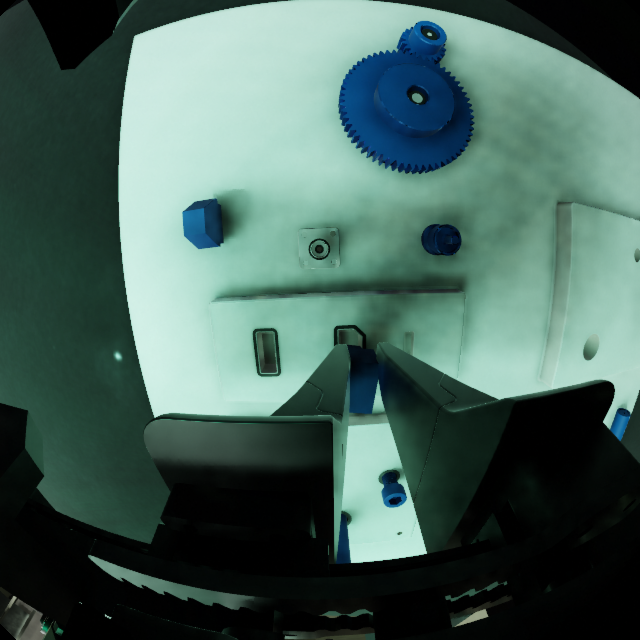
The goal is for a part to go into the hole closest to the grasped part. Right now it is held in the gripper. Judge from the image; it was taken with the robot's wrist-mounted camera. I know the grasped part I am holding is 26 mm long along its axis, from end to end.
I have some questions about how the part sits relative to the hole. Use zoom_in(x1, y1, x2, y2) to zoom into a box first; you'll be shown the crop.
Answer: zoom_in(300, 290, 410, 400)
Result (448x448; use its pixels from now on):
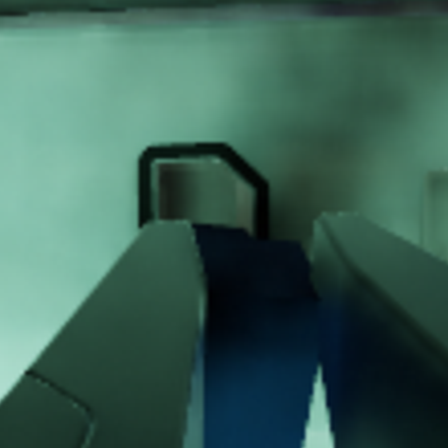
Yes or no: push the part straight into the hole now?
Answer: No. Shift the part 6.2 mm toward the viewer. Then guide it straight in.
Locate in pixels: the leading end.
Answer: (217, 297)
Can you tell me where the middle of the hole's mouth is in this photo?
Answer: (205, 243)
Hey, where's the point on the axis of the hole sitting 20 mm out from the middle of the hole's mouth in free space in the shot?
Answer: (226, 318)
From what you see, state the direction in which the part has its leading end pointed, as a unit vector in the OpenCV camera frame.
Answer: [0.00, -0.23, 0.97]
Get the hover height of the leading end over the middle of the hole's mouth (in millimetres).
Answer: 0.8 mm
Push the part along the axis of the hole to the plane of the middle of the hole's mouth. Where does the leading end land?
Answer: (216, 294)
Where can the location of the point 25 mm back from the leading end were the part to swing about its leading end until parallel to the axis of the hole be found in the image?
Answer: (246, 403)
